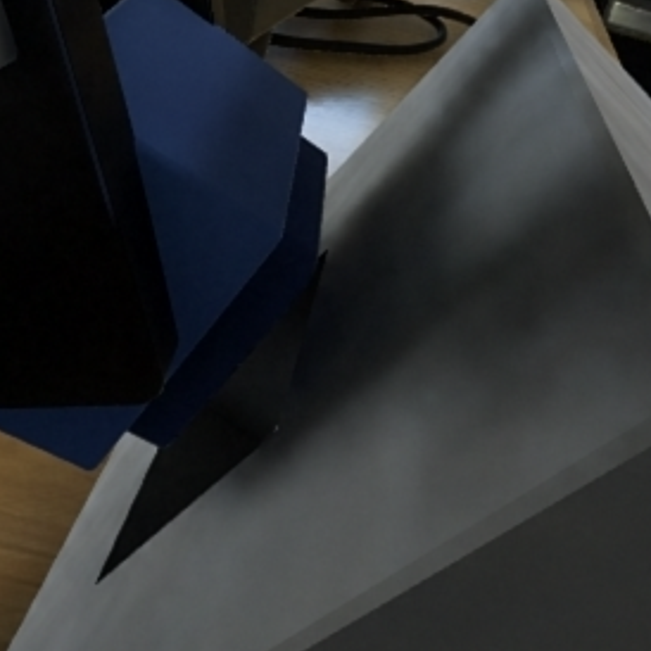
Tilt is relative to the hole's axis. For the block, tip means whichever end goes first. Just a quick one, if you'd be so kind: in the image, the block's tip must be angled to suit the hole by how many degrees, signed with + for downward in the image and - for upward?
+6°
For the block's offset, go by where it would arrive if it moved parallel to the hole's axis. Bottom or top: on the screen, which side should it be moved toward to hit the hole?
bottom
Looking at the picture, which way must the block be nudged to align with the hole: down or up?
Down
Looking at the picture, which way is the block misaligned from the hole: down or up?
Up
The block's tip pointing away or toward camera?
away
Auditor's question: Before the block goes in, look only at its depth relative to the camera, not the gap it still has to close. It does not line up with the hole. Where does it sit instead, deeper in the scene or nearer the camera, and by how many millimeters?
Nearer the camera, 10 mm
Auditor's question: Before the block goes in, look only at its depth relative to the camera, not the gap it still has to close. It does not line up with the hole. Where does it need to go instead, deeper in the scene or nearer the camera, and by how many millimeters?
Deeper in the scene, 10 mm
